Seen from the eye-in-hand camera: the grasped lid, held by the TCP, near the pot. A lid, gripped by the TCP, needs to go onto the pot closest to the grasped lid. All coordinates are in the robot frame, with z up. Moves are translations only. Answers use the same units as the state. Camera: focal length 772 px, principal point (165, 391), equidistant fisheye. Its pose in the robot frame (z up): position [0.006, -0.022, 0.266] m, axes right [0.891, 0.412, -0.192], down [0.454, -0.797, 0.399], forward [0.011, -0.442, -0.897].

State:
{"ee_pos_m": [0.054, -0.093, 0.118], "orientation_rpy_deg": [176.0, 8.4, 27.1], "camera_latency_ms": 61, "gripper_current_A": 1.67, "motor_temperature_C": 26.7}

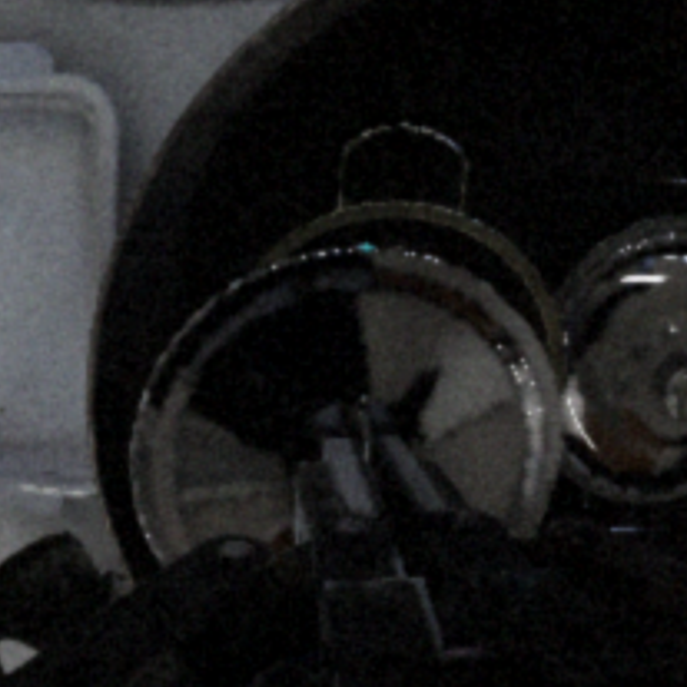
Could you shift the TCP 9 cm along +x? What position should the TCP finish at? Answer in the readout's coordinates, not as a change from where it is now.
[0.144, -0.093, 0.118]
